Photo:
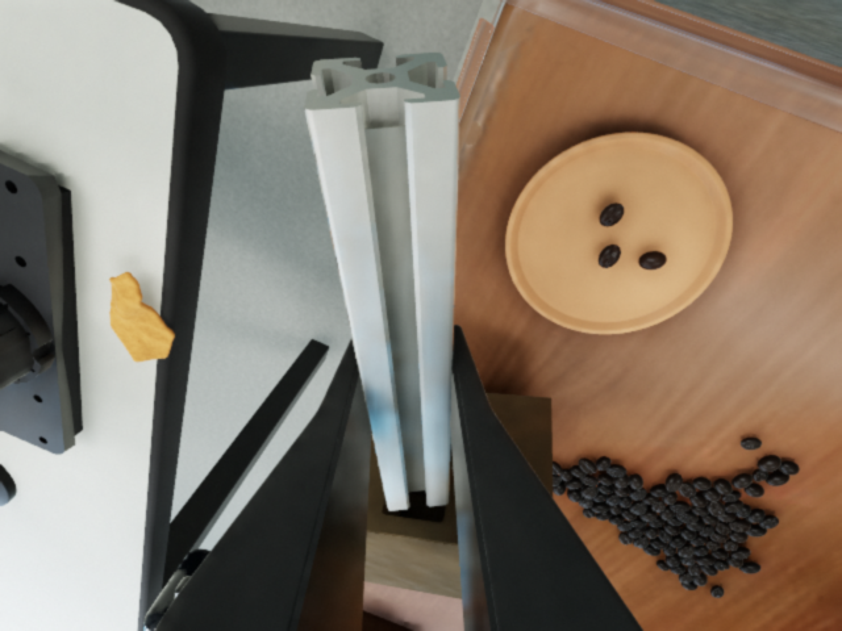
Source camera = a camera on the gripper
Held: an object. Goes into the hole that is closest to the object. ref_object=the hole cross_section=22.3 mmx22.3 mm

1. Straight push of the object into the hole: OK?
No. Tilt the object's back end 3.5° to the left and 6.2° further from the camera, pivoting on its leading end. Roll it 16.7° clockwise, as seen from its back end. Then push it straight in.

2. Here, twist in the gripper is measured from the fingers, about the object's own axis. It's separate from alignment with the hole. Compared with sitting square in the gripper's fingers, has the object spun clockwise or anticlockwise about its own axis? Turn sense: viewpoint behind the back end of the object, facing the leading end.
anticlockwise

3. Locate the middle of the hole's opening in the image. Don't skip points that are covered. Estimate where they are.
x=418, y=488

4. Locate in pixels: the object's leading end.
x=415, y=478

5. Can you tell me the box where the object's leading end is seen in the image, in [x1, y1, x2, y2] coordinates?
[384, 448, 449, 511]

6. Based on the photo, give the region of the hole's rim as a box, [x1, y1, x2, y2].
[380, 458, 452, 523]

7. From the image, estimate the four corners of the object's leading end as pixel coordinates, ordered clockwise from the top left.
x=384, y=454, x=441, y=448, x=449, y=504, x=387, y=511

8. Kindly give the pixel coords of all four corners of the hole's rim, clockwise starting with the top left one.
x=395, y=458, x=452, y=465, x=443, y=523, x=380, y=514

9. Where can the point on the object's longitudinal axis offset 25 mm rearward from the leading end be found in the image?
x=412, y=442

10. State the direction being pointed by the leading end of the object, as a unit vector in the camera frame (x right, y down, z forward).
[0.03, 0.70, 0.71]

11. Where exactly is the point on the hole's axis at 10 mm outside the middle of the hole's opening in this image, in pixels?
x=414, y=474

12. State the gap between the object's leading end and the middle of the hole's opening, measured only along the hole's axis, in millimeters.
7.5

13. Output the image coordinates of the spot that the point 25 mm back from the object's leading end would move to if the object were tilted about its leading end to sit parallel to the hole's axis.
x=406, y=436

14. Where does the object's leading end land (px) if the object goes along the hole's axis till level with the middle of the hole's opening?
x=418, y=489
